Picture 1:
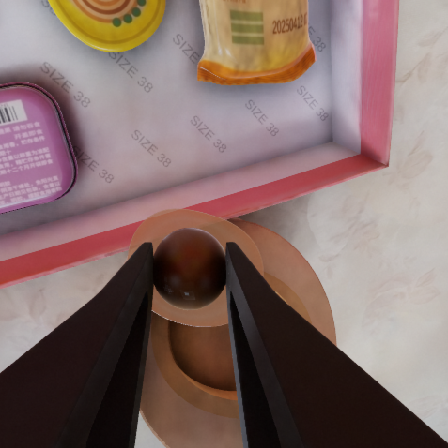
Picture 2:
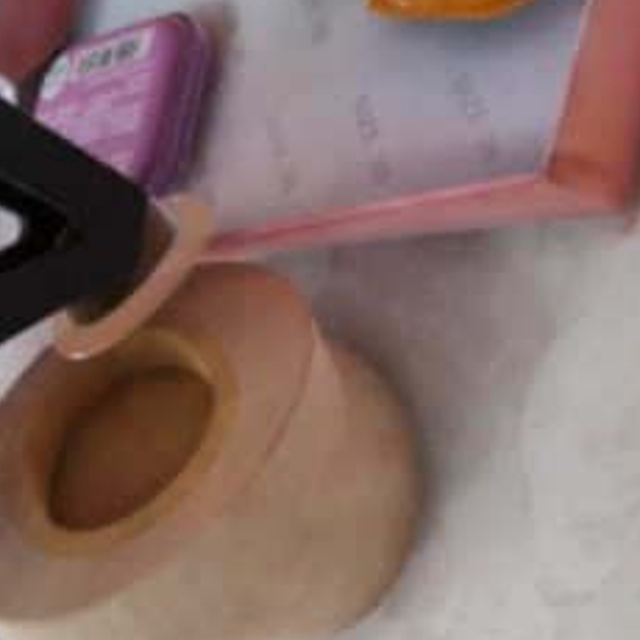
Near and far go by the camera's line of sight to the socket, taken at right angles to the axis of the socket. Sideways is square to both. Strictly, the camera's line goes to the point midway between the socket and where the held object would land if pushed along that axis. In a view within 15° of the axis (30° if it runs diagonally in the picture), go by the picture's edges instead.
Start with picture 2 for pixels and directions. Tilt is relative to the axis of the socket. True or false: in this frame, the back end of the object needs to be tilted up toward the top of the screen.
True

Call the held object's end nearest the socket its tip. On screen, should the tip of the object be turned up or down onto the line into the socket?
down

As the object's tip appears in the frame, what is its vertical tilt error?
Tip tilted up

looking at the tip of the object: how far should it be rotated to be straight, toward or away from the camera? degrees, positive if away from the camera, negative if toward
+10°

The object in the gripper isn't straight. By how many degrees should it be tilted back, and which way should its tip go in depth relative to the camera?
10°, tip away from the camera

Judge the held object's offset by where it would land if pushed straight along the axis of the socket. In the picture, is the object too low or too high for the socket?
It's too high in the picture.

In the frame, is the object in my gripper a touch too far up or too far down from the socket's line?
up

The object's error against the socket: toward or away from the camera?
Away

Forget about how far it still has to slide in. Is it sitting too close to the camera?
No
